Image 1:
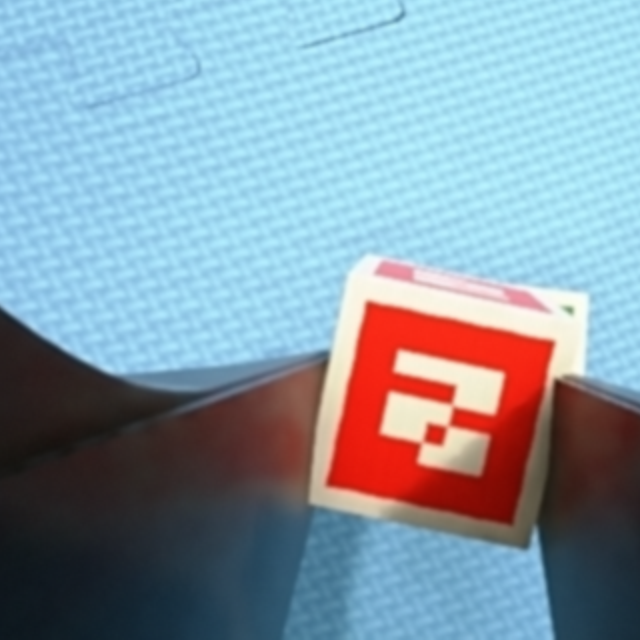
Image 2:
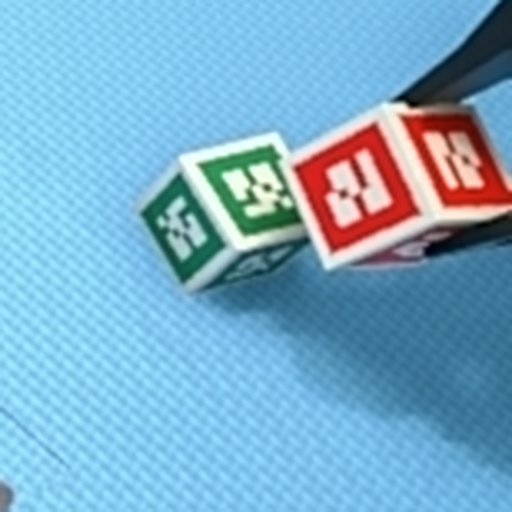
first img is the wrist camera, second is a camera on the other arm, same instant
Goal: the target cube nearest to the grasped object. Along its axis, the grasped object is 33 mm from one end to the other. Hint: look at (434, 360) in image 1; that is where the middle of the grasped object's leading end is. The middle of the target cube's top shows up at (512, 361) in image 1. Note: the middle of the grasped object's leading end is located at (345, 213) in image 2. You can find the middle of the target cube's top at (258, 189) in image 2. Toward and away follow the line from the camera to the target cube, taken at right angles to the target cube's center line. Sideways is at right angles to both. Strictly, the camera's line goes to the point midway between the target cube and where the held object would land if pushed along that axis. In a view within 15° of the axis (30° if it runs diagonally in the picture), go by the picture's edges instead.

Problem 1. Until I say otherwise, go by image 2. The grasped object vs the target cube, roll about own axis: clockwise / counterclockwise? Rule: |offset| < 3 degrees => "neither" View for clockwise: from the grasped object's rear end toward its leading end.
Clockwise
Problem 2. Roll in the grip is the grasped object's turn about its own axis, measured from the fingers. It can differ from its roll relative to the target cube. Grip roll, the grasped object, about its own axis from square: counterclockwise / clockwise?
Clockwise
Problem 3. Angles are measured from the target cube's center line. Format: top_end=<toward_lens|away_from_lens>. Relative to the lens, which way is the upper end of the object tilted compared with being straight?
top_end=away_from_lens
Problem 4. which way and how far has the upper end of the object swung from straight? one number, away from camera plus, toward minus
+11°
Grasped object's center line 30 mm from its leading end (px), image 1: (439, 408)
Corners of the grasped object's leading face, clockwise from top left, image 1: (366, 254), (541, 292), (502, 464), (328, 427)
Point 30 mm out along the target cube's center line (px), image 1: (561, 359)
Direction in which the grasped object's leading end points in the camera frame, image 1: [0.00, -0.06, 1.00]
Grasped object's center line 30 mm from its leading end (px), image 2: (447, 164)
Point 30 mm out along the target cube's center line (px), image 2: (317, 135)
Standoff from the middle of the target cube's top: 20.0 mm
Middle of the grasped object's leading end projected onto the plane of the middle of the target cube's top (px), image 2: (303, 247)
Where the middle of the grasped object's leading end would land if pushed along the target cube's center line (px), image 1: (418, 361)
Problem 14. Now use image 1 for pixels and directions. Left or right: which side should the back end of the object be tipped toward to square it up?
Right
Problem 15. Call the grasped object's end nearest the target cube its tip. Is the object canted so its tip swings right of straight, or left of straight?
Right
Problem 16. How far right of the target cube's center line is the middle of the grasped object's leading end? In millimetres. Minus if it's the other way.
-20.5
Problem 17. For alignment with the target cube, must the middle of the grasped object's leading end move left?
No
